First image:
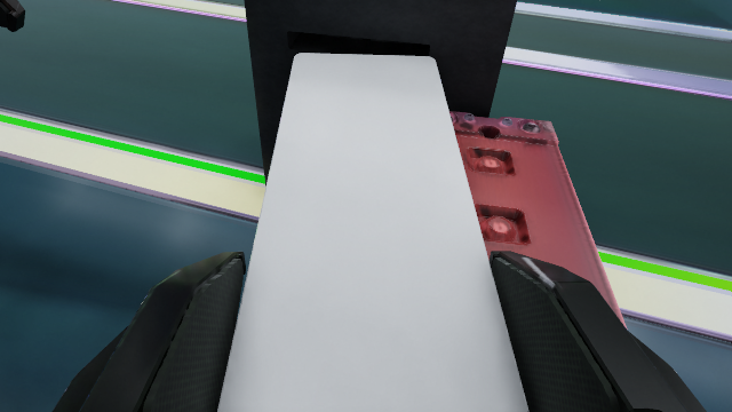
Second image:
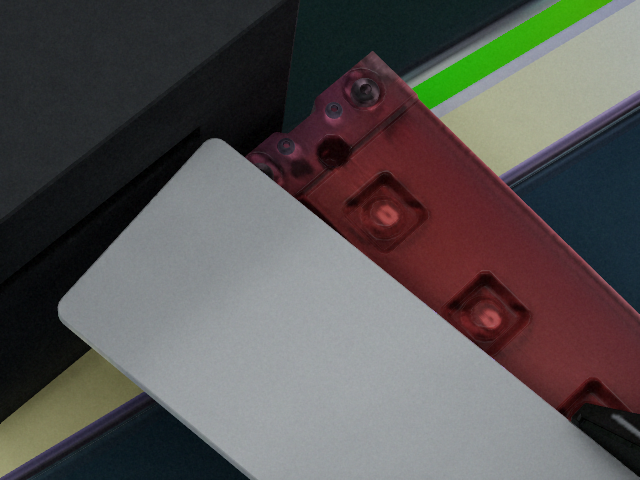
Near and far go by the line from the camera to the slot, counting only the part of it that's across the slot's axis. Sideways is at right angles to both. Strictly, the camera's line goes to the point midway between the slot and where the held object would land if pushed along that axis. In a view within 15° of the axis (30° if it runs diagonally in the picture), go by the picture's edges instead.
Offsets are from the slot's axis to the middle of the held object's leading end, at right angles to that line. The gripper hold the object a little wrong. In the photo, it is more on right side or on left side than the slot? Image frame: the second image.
Right side
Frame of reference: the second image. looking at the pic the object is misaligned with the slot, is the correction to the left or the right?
to the left
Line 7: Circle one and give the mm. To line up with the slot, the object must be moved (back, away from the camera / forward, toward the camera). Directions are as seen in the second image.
Forward, toward the camera, 3.2 mm
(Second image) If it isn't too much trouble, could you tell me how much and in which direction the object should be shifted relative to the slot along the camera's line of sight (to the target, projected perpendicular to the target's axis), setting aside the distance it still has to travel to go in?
3.2 mm toward the camera
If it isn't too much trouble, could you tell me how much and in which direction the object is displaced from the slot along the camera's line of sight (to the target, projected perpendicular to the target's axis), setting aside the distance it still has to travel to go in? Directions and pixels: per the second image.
3.2 mm away from the camera
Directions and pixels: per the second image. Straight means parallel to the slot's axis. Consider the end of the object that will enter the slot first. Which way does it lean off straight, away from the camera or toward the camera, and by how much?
Toward the camera, 6°
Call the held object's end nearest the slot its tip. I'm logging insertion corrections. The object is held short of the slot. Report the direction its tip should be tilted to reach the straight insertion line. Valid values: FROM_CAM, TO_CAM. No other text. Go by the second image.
FROM_CAM
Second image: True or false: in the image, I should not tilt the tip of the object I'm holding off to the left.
True
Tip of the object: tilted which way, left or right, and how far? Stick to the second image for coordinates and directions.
8° to the left
